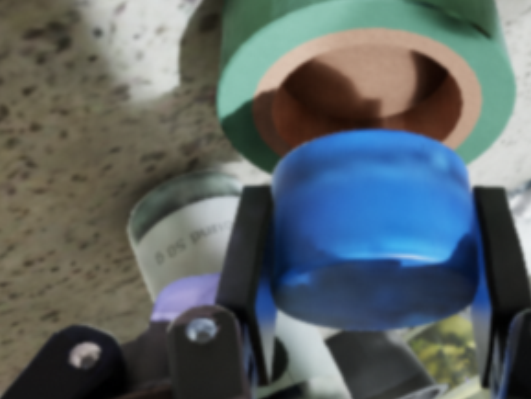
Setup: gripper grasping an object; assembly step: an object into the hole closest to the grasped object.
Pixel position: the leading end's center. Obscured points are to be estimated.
(369,180)
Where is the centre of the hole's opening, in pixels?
(367,112)
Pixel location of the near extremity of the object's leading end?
(365,125)
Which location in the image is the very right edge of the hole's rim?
(463,106)
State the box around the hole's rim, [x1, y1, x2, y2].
[272, 44, 462, 168]
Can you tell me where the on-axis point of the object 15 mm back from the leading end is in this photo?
(372,245)
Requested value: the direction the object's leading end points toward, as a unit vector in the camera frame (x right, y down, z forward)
[0.00, -0.91, 0.41]
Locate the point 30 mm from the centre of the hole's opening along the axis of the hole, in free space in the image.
(375,227)
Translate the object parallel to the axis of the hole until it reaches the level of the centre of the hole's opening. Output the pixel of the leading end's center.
(365,113)
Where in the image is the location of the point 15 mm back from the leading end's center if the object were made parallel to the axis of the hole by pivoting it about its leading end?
(373,242)
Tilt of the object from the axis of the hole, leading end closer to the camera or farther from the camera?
Closer
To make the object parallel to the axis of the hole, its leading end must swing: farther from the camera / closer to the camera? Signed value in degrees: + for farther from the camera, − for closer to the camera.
6
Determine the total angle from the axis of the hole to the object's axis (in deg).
6
